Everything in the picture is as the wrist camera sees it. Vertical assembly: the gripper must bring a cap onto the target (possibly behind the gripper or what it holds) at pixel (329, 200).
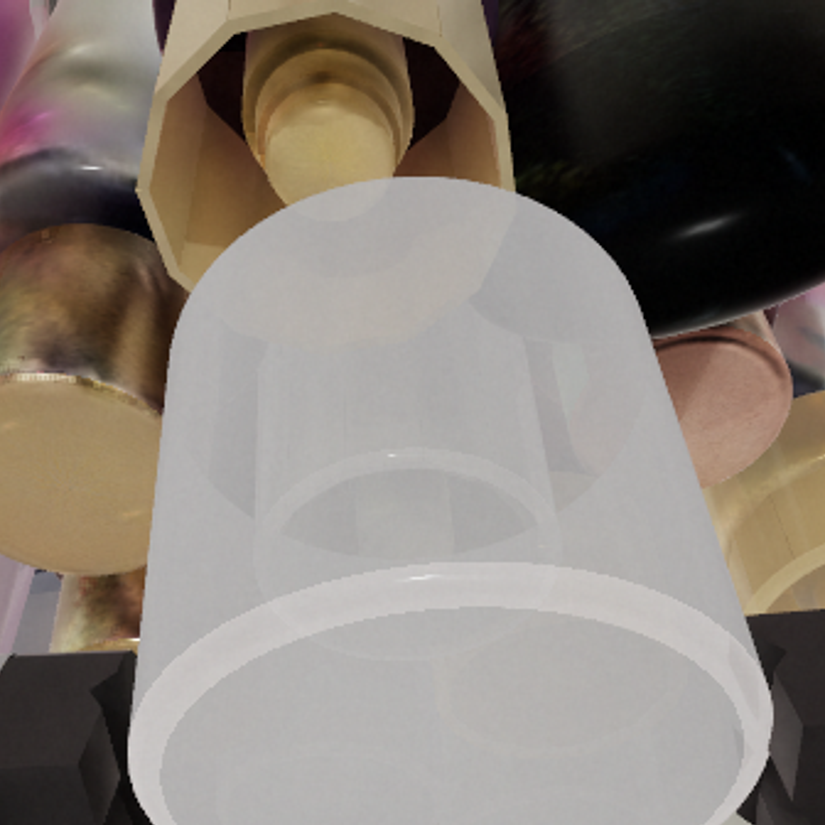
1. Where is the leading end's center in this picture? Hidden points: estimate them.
(409, 398)
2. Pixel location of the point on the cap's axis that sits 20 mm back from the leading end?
(421, 539)
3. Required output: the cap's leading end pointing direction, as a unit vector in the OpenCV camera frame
[-0.04, -0.76, 0.65]
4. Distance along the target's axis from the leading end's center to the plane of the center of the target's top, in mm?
26.8 mm
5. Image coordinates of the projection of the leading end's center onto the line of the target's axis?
(328, 341)
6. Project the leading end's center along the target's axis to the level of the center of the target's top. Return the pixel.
(398, 254)
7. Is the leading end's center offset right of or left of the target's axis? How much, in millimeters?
7.9 mm right
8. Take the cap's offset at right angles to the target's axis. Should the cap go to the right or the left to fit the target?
It should go to the left.
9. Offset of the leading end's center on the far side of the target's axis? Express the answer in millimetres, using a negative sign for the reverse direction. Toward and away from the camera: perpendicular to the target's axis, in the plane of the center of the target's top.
7.3
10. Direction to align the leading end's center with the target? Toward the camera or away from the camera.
Toward
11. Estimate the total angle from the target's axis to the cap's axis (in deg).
1
